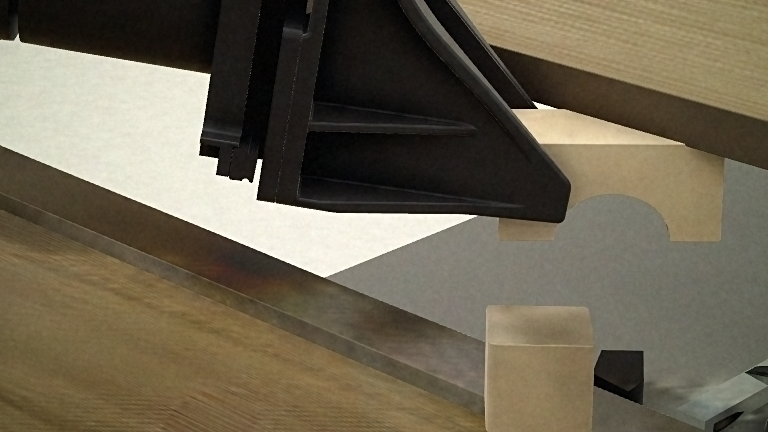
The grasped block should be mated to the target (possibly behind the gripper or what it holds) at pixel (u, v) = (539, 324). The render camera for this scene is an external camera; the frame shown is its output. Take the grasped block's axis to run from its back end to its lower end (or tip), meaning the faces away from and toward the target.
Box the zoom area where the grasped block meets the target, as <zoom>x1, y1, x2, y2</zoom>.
<zoom>378, 0, 768, 390</zoom>
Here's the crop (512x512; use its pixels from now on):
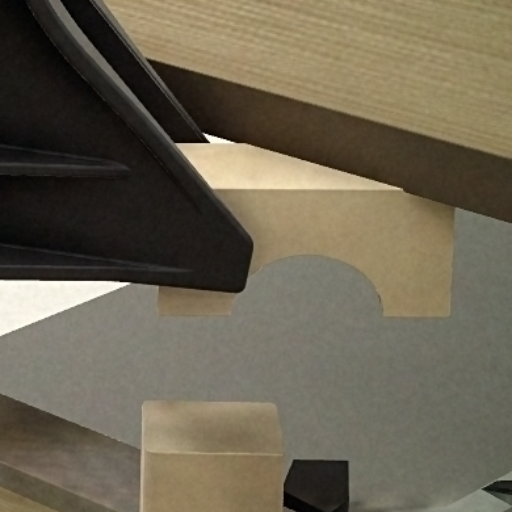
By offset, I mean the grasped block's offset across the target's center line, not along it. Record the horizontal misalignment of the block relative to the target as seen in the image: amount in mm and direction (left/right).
17.9 mm right
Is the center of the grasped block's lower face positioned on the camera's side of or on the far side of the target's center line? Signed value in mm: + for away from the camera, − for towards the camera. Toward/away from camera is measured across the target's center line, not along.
-1.7
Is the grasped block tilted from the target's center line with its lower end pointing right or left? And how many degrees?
Right, 0.5°
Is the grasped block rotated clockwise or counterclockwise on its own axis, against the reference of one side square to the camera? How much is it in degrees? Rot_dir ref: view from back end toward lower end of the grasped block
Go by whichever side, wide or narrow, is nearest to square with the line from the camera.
Counterclockwise, 4.3°
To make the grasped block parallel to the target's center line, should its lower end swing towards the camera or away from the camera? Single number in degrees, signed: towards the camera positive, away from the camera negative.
+0.4
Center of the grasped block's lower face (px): [299, 291]
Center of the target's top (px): [212, 426]
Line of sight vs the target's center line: 66.2°
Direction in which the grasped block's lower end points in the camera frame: [0.00, 0.93, 0.37]
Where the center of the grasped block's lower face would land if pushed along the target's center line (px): [293, 432]
